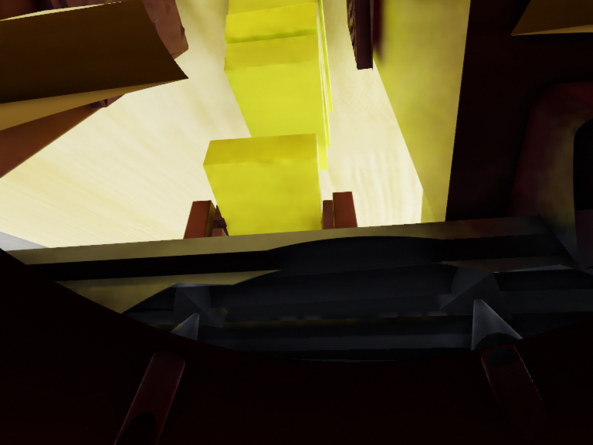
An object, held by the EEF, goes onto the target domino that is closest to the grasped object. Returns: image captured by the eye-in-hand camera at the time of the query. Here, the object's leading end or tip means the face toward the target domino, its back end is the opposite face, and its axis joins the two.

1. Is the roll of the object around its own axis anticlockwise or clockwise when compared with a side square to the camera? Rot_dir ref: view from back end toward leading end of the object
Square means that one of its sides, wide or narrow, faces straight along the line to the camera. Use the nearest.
Anticlockwise

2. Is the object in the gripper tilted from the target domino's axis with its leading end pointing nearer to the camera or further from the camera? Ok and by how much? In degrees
Further, 20 degrees

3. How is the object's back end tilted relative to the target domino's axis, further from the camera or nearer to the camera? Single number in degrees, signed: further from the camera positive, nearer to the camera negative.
-20

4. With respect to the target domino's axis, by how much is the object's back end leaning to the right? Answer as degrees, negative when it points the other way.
-3

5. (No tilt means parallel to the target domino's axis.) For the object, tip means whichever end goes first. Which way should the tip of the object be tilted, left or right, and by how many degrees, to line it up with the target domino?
Left, 3 degrees

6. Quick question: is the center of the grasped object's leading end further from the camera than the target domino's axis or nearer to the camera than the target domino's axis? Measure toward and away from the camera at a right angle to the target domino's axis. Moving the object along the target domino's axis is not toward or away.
Nearer
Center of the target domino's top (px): [286, 130]
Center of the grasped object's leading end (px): [279, 217]
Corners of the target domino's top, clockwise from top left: [222, 69], [320, 59], [329, 170], [265, 174]
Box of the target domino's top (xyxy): [222, 59, 329, 174]
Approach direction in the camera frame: [-0.01, -0.93, 0.37]
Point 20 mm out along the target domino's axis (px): [286, 199]
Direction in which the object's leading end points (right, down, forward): [0.03, -0.75, 0.66]
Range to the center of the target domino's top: 10.0 cm
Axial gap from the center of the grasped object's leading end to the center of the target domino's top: 26.0 mm
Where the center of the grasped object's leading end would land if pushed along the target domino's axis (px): [280, 124]
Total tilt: 20 degrees
